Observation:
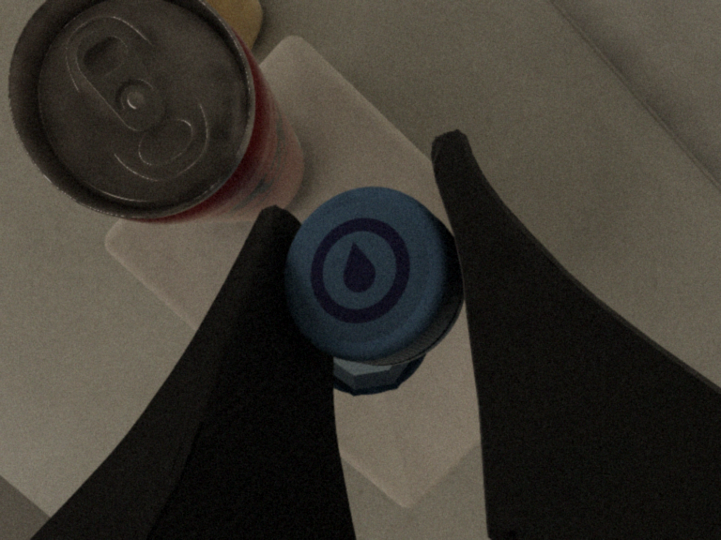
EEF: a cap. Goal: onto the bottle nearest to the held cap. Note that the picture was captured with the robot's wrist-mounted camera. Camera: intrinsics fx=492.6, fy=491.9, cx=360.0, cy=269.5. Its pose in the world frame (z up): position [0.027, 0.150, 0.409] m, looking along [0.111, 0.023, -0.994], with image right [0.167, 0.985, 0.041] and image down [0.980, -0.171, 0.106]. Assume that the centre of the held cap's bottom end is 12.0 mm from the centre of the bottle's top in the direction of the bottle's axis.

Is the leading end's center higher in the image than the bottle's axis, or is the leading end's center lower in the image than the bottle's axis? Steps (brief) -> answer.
Leading end at [385, 283], bottle at [366, 341]
Gap along the axis ≈ 12.0 mm
Pushed straight on, it lands at [380, 275]
Its miss has a component of 65.4 px up in the image
Scale that way ≈ 4.51 px/mm
Offset = 65.4 / 4.51 = 14.5 mm
Answer: Higher
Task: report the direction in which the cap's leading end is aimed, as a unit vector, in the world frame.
[0.36, 0.37, -0.86]
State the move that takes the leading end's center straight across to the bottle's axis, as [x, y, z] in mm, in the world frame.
[13.8, -5.3, 0.0]
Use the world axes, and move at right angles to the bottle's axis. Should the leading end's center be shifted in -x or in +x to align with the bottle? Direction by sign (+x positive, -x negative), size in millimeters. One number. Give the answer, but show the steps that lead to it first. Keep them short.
Move right ≈ -3.0 mm, along [0.17, 0.99, 0.00]
Move down in the image ≈ 14.5 mm, along [0.99, -0.17, 0.00]
x: -3.0 × 0.17 + 14.5 × 0.99 = 13.8 mm
Answer: 13.8
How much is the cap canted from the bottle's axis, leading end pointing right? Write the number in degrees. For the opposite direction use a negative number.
25
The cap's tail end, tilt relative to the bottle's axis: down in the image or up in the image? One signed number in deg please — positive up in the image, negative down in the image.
17
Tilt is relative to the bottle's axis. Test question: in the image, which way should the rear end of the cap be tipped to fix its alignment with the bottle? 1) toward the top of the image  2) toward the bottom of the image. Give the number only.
2
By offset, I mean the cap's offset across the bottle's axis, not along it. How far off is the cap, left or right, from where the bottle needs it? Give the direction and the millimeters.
3.0 mm right
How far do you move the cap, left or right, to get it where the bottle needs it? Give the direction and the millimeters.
3.0 mm left
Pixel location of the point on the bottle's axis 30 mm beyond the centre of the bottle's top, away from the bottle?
[376, 388]
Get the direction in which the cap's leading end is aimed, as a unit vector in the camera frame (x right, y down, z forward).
[0.39, 0.20, 0.90]
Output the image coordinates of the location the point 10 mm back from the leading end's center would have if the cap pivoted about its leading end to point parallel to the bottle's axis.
[390, 290]
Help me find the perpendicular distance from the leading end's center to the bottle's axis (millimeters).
14.8 mm
